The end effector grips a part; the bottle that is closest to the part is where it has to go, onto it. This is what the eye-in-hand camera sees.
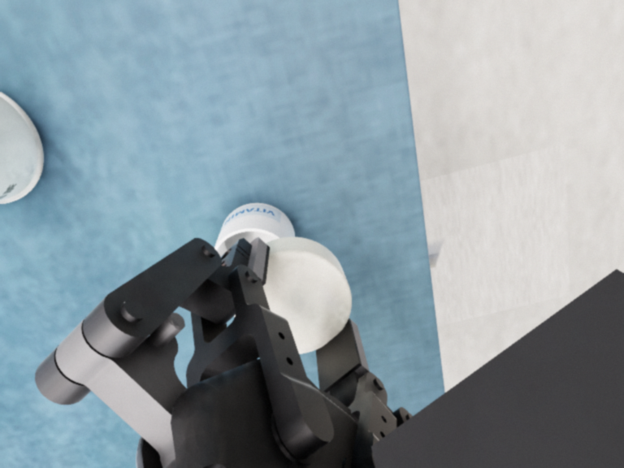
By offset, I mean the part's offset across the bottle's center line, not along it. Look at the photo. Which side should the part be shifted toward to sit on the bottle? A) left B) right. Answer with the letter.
A
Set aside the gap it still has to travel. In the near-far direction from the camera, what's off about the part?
It's too near the camera.
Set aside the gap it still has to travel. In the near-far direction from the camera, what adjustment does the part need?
Move it farther from the camera.
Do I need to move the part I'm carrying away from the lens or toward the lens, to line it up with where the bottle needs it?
I need to move it away from the lens.
